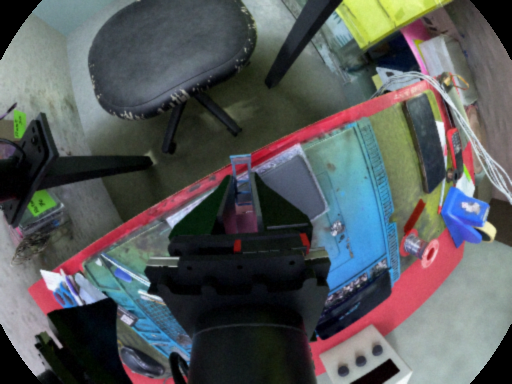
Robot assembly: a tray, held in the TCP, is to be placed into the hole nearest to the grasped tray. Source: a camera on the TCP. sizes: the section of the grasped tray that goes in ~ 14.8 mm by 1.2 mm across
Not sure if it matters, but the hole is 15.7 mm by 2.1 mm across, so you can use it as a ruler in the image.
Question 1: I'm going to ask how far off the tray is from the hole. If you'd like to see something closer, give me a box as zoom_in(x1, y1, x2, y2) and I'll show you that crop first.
zoom_in(200, 130, 300, 230)
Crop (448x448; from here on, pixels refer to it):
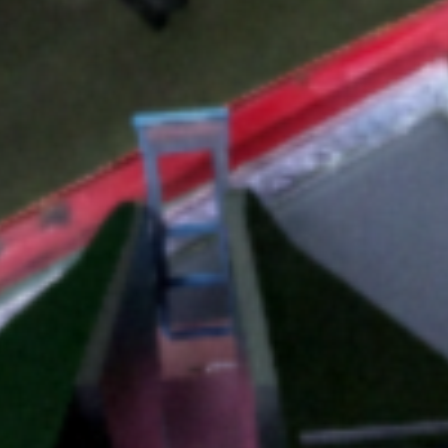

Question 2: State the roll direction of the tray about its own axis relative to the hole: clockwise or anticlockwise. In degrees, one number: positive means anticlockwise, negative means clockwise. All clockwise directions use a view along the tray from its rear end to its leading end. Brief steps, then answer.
Across its leading end, its midline runs from [164, 339] to [239, 334]
Matched to the hole, that would run from [164, 341] to [239, 332]
So it's rolled about 6° clockwise
Answer: -6

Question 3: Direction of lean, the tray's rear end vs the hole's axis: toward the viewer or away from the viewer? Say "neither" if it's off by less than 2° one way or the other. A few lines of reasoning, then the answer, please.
If it were straight, the tray would be seen about 76° from end-on
It's seen about 67° from end-on
Its rear end leans 76 - 67 = 9° toward the viewer, so its leading end points away from the viewer
Answer: Toward

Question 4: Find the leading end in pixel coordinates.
[201, 337]

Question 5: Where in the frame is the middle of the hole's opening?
[235, 364]

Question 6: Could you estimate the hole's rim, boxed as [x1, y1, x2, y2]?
[193, 358, 278, 370]

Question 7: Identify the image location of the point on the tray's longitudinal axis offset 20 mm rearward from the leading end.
[192, 234]

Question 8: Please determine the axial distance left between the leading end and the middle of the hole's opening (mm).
5.0

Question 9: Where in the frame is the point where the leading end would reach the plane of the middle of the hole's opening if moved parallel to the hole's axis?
[204, 362]
